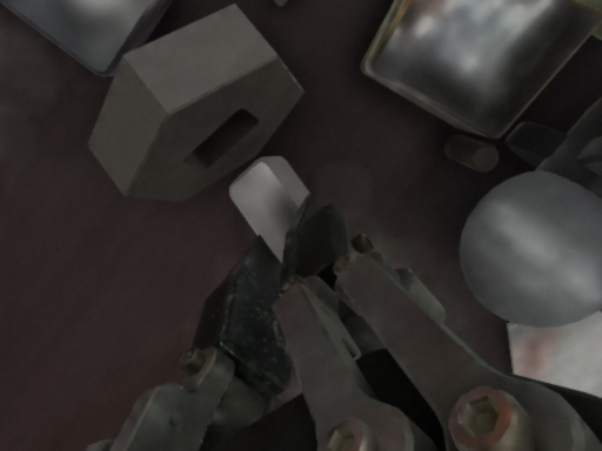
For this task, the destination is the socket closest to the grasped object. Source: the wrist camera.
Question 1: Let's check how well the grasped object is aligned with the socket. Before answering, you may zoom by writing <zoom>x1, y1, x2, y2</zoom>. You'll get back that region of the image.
<zoom>140, 70, 330, 260</zoom>
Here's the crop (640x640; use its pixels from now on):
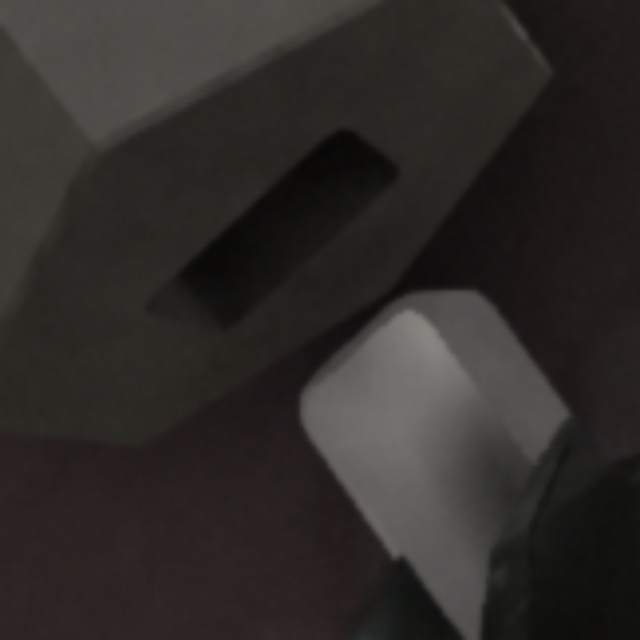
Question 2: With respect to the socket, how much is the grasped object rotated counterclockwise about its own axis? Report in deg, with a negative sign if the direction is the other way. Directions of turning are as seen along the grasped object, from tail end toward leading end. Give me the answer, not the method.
14
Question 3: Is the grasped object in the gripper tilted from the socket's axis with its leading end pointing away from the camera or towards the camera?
towards
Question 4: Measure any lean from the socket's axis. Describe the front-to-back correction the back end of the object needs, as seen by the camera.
Leaning toward the camera
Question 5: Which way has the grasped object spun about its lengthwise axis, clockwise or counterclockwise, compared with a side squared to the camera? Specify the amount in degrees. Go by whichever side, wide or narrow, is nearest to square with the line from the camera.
25° counterclockwise
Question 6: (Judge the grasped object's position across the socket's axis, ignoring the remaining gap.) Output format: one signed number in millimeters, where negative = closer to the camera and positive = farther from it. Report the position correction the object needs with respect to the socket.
-14.2
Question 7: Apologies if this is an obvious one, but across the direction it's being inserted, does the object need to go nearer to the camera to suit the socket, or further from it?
nearer
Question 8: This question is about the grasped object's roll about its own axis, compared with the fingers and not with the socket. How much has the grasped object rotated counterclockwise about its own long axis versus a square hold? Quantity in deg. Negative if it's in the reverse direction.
6
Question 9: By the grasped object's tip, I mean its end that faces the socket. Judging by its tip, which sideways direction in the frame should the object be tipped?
Left
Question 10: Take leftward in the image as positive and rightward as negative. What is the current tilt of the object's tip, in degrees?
-3°
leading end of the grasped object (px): (377, 334)
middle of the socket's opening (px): (277, 237)
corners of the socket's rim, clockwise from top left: (136, 310), (341, 122), (406, 171), (223, 336)
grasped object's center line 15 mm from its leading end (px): (467, 460)
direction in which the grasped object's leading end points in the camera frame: [-0.58, -0.81, 0.08]
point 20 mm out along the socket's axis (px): (414, 412)
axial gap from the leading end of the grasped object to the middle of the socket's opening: 8.2 mm
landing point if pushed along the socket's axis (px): (327, 270)
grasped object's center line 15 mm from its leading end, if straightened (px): (472, 455)
